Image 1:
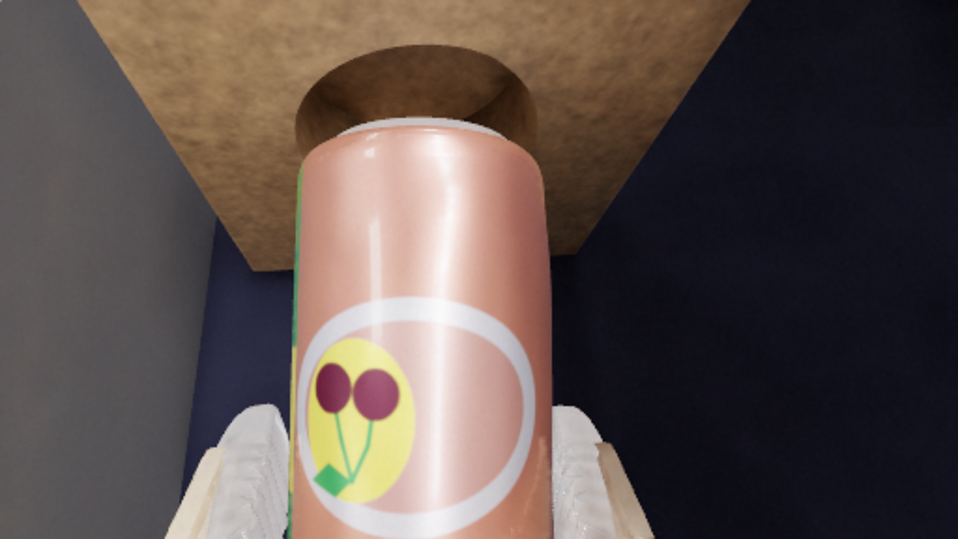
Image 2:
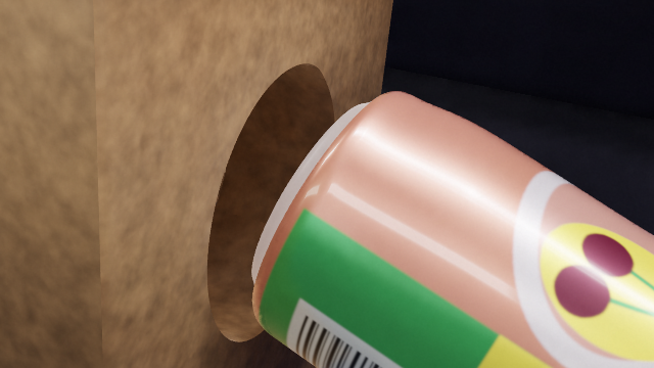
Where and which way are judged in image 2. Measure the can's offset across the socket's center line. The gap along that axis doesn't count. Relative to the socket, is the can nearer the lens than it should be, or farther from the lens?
Nearer
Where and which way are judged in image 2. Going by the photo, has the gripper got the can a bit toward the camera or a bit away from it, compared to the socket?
A bit toward the camera, 1.7 mm.
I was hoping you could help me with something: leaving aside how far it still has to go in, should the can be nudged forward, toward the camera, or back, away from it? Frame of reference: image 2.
back
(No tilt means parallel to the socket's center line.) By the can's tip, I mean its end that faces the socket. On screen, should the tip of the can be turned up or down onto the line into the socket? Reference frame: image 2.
down
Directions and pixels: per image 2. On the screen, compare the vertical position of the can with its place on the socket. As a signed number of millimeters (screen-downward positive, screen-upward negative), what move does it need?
+4.3 mm
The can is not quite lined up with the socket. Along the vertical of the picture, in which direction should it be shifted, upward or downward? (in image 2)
Downward
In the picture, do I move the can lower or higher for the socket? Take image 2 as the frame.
Move it lower in the picture.
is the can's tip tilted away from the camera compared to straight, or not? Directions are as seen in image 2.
no
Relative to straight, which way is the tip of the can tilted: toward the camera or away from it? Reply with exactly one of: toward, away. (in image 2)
toward
